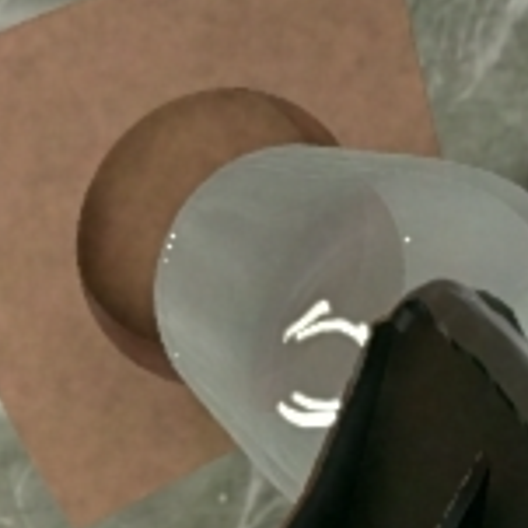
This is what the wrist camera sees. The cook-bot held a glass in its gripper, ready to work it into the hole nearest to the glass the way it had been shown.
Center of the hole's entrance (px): [226, 242]
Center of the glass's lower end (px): [290, 286]
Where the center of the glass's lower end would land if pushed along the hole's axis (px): [286, 283]
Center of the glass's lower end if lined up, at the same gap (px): [230, 245]

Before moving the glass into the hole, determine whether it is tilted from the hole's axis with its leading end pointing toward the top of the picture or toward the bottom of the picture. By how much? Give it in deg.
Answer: 3° down

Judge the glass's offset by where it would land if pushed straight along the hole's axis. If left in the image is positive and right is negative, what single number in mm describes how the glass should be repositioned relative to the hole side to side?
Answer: +13 mm

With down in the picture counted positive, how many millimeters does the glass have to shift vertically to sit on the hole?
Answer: -13 mm

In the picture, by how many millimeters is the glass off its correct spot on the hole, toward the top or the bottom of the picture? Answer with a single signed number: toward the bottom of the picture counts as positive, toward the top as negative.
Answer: +13 mm

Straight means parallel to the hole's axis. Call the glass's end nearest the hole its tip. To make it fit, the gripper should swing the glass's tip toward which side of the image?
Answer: Right
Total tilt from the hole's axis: 5°
